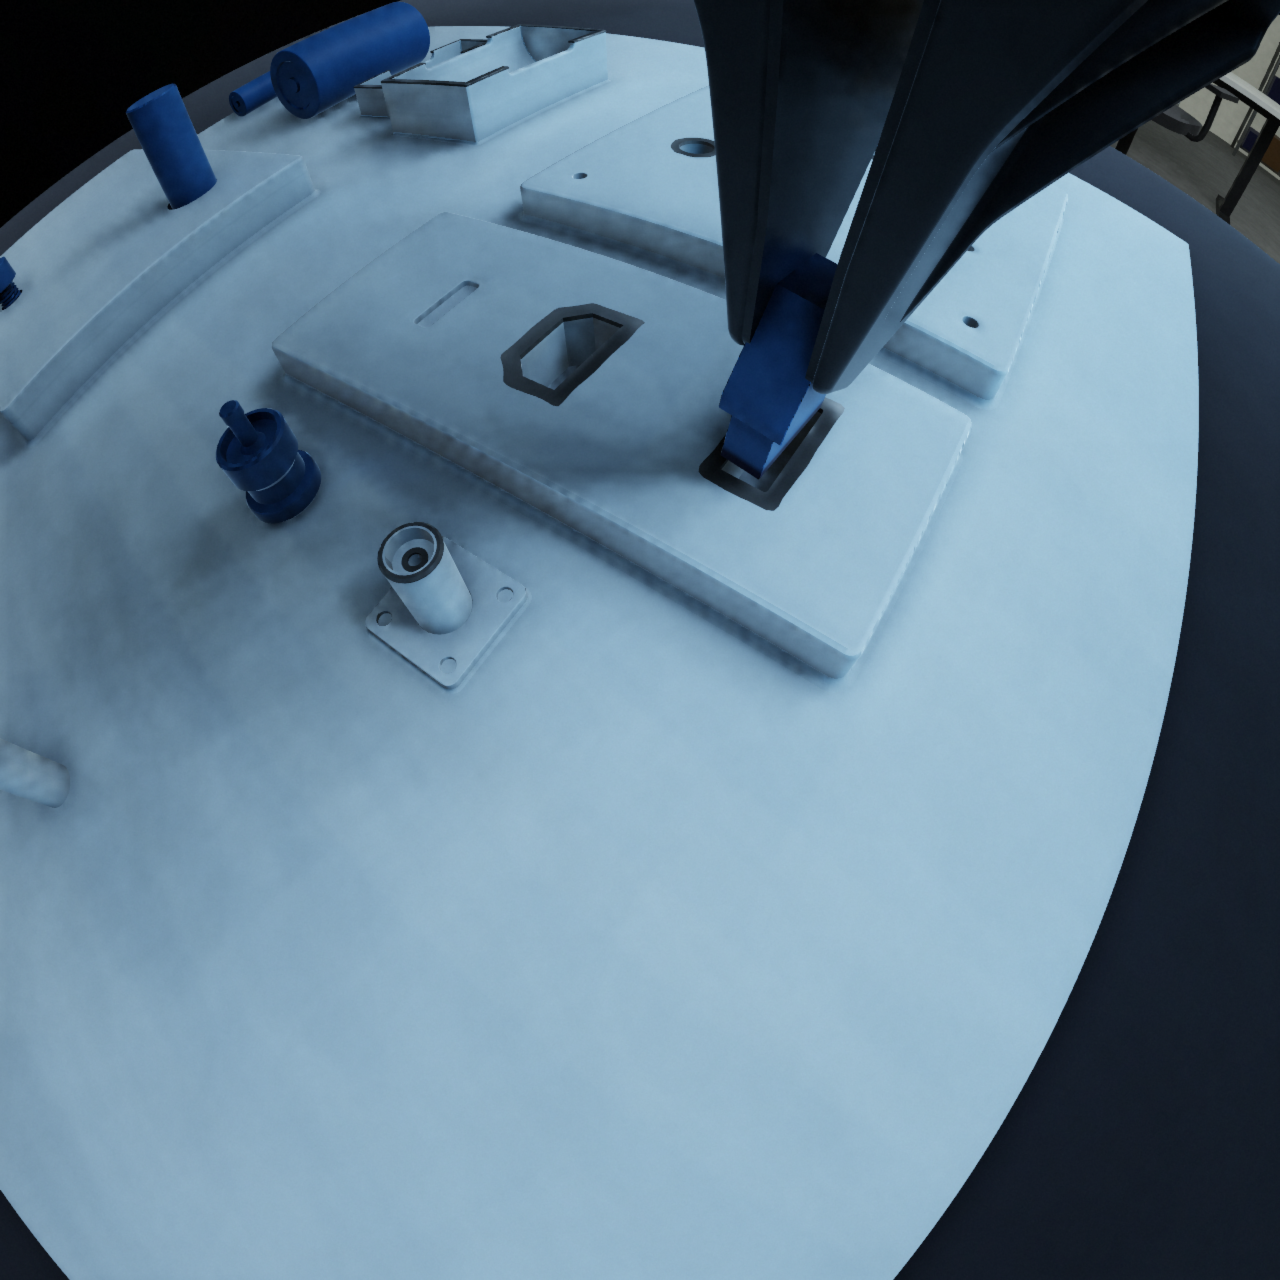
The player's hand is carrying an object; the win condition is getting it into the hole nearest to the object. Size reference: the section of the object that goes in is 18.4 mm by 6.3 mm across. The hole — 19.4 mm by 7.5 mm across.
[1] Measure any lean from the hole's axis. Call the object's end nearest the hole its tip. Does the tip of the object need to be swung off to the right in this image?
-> Yes.

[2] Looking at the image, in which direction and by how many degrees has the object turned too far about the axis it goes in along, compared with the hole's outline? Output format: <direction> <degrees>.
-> clockwise 3

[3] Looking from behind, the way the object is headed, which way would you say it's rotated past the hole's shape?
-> Clockwise.
